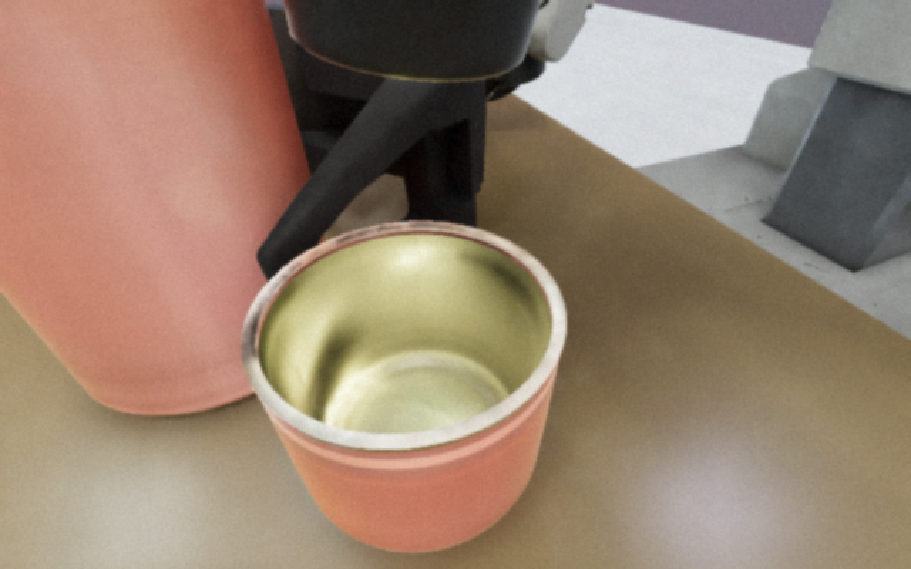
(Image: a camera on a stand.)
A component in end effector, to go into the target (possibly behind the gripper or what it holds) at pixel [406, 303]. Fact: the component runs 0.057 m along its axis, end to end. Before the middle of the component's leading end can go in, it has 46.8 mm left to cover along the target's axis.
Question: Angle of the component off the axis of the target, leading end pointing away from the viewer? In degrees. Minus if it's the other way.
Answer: 3
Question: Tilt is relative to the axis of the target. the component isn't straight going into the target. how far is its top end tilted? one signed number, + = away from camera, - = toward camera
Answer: -3°
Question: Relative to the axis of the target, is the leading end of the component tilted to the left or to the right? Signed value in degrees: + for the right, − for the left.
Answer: -7
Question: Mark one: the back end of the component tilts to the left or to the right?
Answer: right
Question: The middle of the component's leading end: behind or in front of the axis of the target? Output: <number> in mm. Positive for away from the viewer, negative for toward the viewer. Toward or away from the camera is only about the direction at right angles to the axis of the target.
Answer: 2.1
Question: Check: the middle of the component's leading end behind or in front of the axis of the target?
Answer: Behind
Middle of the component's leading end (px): (410, 43)
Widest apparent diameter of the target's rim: 301 px
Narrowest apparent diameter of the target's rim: 202 px
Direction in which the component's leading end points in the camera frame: [-0.12, 0.74, 0.67]
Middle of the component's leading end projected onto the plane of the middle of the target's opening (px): (429, 294)
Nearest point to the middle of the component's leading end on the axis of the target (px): (376, 48)
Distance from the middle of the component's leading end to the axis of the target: 5.2 mm
